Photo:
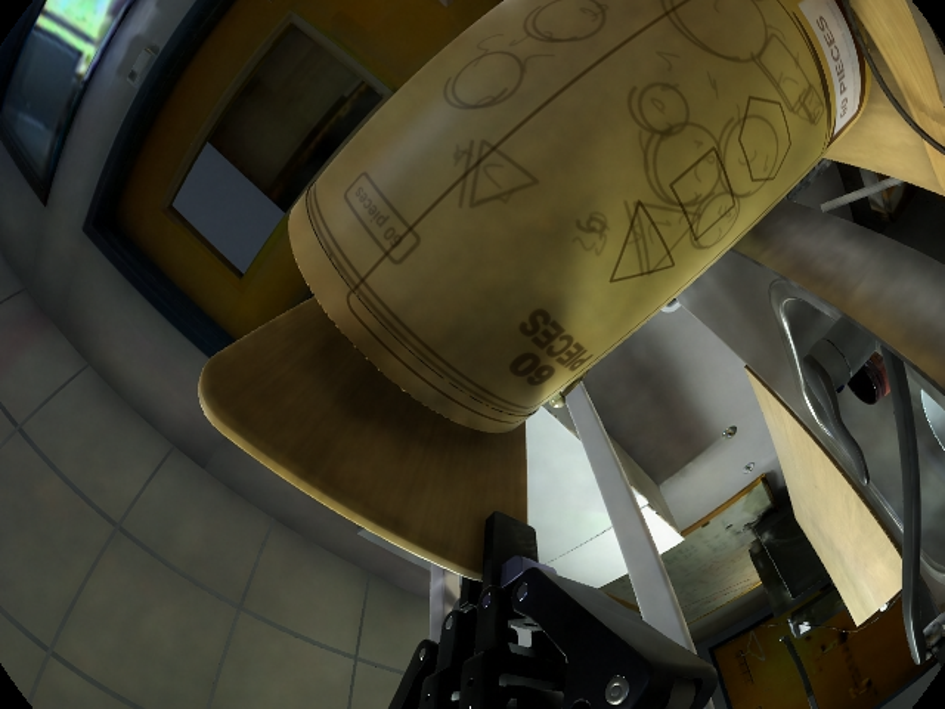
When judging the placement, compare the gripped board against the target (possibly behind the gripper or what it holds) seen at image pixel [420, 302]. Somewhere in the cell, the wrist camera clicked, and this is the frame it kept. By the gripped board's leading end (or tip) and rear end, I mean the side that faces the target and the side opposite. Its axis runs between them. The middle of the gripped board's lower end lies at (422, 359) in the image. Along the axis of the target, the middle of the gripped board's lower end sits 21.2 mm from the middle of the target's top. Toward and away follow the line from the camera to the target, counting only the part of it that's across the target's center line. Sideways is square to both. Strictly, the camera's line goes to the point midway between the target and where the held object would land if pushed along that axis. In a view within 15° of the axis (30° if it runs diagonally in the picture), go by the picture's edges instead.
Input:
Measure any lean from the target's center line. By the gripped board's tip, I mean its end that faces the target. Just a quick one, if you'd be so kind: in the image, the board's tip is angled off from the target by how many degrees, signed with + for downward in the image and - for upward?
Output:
-13°
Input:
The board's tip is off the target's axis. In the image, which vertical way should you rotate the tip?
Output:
Down
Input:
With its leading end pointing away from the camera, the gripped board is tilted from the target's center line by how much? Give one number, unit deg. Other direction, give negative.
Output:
-1
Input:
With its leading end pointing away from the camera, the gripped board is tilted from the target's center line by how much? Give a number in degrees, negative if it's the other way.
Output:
-1
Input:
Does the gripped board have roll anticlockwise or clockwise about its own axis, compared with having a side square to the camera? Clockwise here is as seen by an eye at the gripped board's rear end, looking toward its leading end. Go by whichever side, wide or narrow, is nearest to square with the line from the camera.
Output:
clockwise
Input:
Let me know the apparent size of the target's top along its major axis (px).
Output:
312
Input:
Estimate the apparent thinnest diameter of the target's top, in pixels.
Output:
117
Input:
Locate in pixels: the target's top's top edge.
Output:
(321, 198)
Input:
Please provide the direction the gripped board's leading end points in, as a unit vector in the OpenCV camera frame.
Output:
[0.54, -0.76, -0.37]
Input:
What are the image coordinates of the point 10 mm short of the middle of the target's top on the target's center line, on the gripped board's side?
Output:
(408, 314)
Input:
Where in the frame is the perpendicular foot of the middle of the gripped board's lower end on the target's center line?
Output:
(396, 326)
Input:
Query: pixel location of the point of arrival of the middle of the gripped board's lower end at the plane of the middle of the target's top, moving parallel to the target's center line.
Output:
(447, 336)
